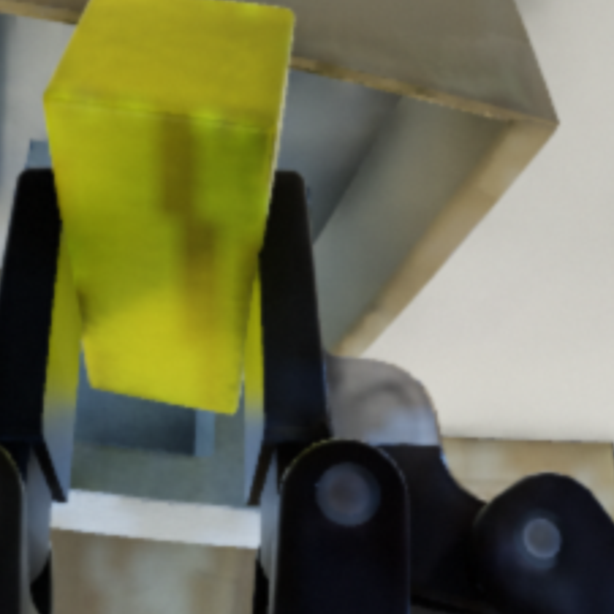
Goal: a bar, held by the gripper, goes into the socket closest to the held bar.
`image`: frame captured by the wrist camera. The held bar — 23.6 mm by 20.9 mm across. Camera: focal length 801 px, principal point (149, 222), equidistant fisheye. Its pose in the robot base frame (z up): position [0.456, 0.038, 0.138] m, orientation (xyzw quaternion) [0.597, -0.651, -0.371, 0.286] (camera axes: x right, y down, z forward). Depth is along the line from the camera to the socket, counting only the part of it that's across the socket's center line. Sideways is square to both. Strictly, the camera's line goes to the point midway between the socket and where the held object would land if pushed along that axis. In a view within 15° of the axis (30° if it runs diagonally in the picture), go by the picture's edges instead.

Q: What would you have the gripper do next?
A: Tilt the bar's rear end 13 degrees right, pivoting on its leading end. Twist it 9 degrees counterclockwise, as seen from its rear end. Move the bar 3 mm left and 2 mm toward the camera. Then push it straight in.
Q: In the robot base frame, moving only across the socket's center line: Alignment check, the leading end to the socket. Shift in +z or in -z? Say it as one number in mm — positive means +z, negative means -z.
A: 1
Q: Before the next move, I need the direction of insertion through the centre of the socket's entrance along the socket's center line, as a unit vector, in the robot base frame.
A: [-0.95, 0.30, 0.00]
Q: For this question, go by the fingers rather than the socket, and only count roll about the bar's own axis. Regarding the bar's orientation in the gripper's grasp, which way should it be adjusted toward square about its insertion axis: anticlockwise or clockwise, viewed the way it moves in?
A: Anticlockwise
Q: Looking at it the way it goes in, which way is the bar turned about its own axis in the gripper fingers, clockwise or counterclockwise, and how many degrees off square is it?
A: 11° clockwise
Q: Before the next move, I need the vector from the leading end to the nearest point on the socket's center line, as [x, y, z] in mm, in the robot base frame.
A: [1.1, 3.4, 0.6]
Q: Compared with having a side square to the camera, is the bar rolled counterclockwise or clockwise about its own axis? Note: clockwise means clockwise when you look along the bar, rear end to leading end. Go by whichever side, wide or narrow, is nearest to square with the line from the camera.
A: clockwise
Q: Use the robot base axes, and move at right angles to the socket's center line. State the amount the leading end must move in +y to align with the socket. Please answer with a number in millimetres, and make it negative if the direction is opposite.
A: 3
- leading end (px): (174, 348)
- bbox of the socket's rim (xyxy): [50, 305, 218, 458]
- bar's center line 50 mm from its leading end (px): (176, 117)
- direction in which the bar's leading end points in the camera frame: [0.02, 0.64, 0.76]
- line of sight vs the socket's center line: 24 degrees
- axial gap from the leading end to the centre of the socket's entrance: 14 mm
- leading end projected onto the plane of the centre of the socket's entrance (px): (158, 380)
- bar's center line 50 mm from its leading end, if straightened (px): (267, 160)
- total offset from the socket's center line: 4 mm
